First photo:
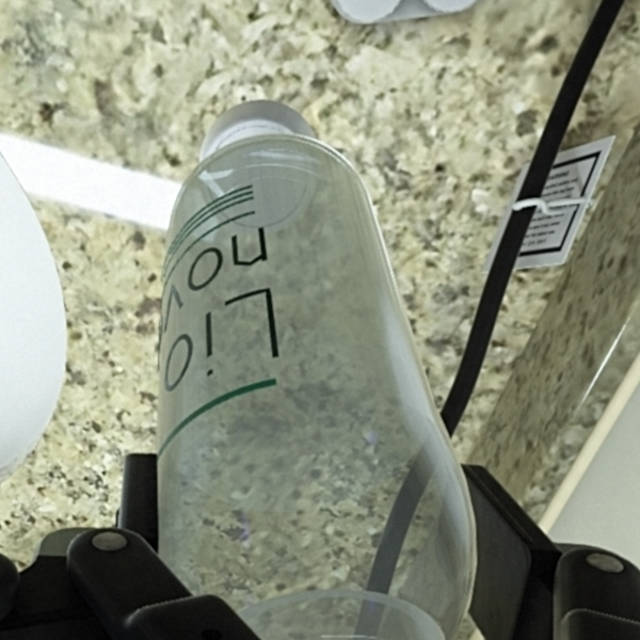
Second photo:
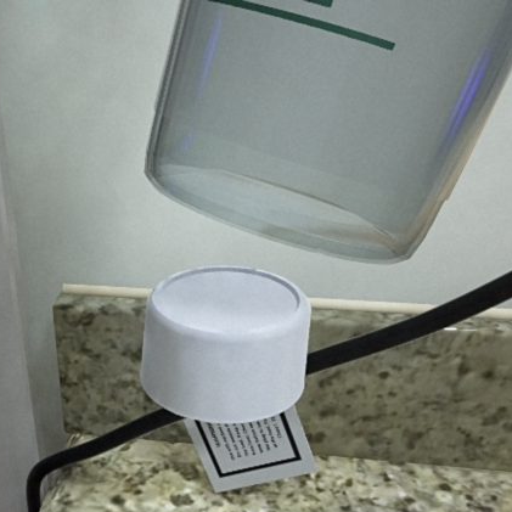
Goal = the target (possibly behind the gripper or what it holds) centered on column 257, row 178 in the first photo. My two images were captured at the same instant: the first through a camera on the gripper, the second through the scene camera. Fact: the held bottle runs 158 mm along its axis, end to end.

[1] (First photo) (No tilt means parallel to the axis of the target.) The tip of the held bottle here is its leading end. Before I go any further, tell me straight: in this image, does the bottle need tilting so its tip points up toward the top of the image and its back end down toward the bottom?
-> No

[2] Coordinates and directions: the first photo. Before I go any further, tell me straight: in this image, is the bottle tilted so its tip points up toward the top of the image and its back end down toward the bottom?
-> Yes

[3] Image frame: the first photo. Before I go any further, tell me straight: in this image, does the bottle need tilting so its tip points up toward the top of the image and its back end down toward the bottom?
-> No

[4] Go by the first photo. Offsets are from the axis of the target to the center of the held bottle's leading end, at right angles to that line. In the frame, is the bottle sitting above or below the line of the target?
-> Below

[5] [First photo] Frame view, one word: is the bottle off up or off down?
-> down

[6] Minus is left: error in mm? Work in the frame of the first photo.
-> 4 mm

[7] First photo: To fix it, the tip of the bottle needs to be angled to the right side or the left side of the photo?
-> It needs to be angled to the right side.

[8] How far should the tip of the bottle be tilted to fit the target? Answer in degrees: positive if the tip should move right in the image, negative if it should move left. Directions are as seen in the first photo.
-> +6°

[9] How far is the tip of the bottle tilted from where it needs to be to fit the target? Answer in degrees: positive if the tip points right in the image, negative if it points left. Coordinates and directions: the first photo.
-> -6°
